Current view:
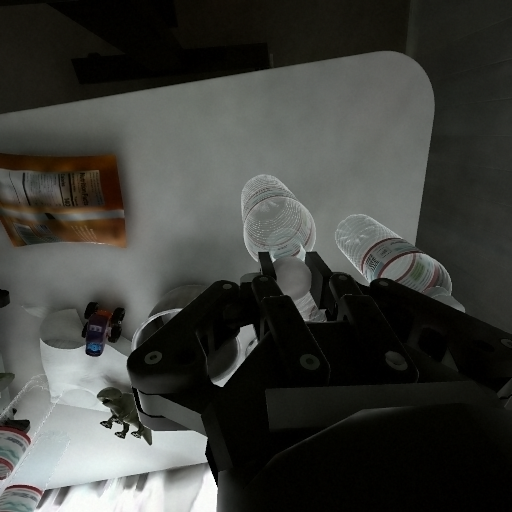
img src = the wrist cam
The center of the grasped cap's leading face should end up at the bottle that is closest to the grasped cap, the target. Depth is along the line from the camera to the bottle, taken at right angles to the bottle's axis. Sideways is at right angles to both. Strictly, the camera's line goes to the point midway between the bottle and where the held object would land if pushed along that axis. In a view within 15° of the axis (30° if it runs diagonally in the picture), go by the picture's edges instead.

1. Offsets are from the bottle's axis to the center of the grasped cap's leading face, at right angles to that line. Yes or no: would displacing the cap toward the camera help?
Yes
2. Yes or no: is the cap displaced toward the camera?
No
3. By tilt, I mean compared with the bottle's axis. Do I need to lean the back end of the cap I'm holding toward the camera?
No.
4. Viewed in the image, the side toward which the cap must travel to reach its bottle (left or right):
Right
